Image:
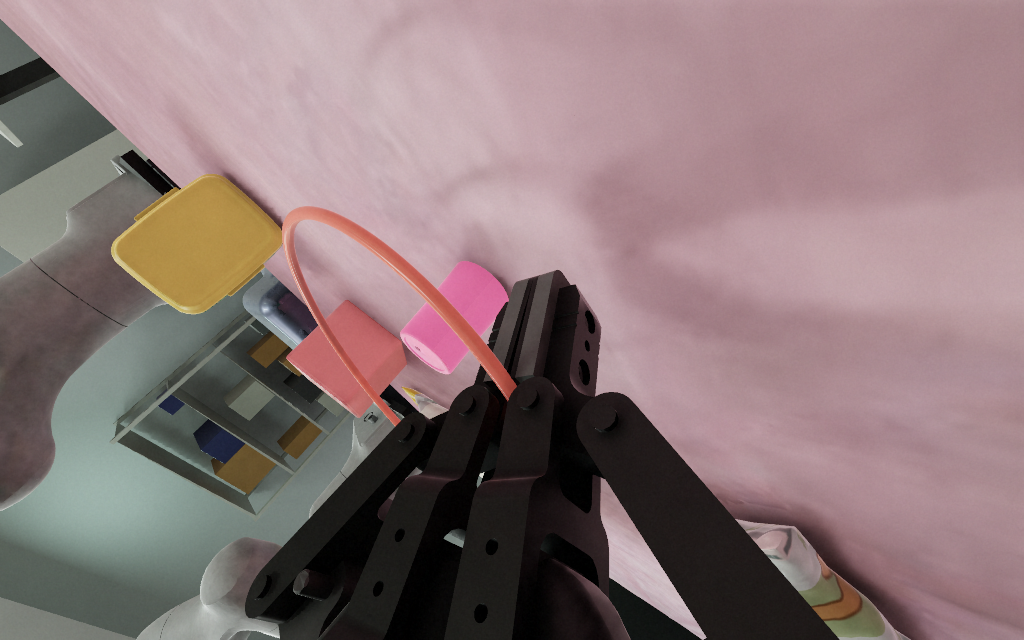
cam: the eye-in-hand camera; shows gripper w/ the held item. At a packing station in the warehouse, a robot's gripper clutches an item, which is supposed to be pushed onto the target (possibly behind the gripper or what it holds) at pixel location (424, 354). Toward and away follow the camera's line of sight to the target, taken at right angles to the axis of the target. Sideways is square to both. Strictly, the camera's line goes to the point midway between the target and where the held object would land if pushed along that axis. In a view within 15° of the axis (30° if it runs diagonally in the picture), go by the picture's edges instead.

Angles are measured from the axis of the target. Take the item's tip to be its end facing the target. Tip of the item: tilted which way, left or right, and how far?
9.9° to the right
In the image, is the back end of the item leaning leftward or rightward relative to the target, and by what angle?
Leftward, 9.9°
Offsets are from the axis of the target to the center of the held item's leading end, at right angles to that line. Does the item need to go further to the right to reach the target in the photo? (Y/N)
N
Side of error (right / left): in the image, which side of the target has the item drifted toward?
Right
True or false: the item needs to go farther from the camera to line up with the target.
True
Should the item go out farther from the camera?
Yes
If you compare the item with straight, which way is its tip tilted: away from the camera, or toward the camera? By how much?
Away from the camera, 5.4 degrees
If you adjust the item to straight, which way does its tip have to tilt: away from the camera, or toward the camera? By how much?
Toward the camera, 5.4 degrees
